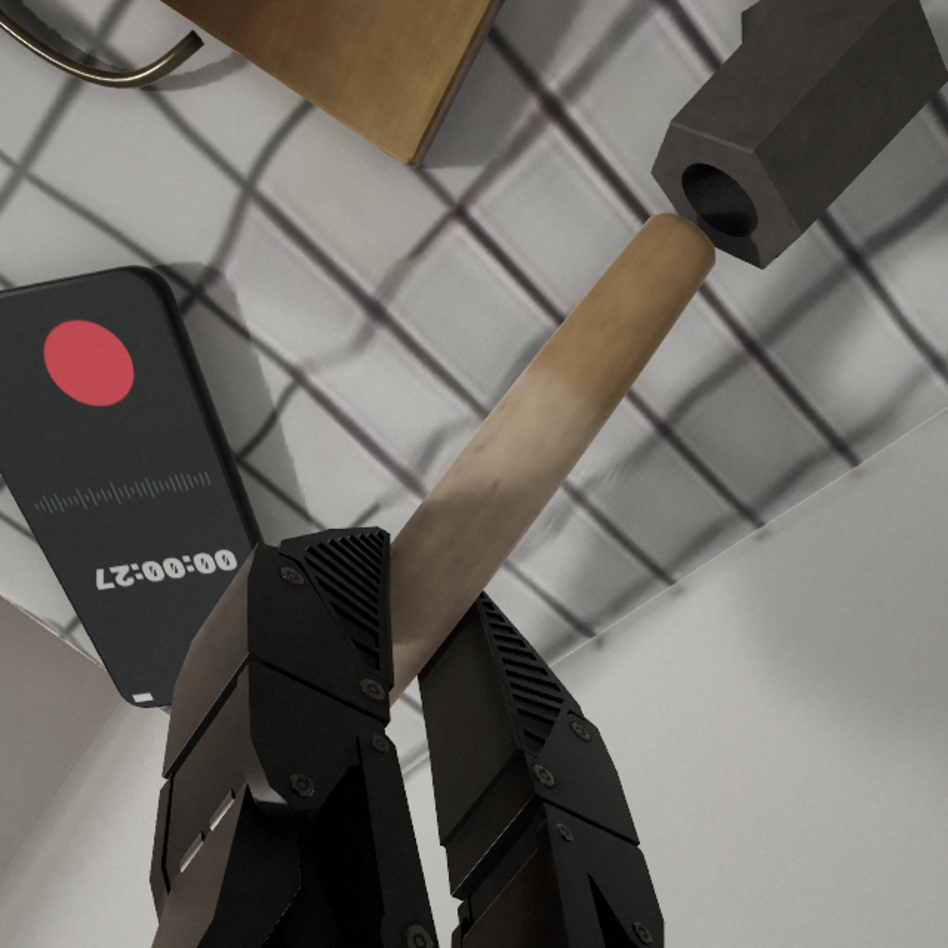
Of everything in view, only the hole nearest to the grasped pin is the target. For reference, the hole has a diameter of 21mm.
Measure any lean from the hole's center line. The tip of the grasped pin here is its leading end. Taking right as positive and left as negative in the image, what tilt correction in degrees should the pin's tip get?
6°
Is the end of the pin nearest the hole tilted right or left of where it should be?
left
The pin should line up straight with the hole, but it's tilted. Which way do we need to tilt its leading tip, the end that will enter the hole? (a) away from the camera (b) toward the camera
a
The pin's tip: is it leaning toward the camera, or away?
toward
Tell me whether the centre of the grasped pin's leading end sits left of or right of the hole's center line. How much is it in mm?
0.2 mm left
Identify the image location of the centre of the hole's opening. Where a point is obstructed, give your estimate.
(718, 201)
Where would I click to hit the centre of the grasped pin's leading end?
(690, 230)
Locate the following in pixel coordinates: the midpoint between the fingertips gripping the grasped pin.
(402, 597)
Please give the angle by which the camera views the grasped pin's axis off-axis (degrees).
74
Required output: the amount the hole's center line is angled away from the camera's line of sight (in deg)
62
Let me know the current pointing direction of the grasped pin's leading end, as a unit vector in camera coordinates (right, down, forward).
[0.59, -0.79, -0.19]
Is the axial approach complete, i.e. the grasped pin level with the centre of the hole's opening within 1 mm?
no
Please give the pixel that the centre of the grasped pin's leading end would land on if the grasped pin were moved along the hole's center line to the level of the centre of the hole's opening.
(717, 201)
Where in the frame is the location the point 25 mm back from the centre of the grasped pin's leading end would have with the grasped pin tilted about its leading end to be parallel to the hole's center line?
(613, 312)
